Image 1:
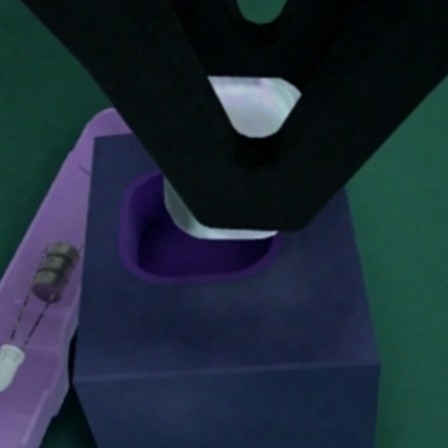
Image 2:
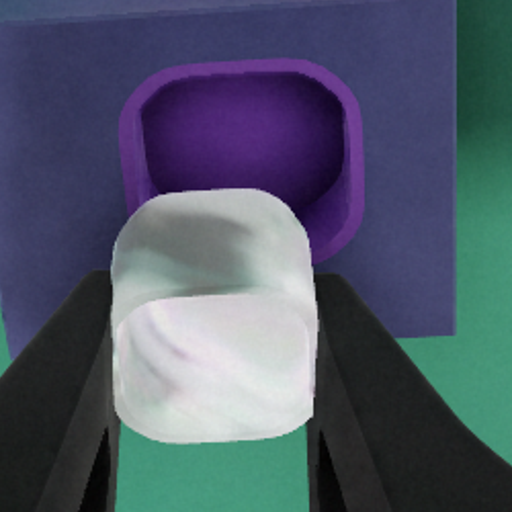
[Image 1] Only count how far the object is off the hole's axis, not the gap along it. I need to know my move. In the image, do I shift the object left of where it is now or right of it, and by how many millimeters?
Left of it, 5.0 mm
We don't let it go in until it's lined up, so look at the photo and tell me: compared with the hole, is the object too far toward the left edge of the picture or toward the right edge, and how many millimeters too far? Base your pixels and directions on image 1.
Toward the right edge, 5.0 mm
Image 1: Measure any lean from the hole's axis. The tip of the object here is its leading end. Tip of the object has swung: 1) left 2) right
1
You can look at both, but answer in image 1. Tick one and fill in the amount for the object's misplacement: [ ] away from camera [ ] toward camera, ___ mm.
Toward camera, 3.7 mm
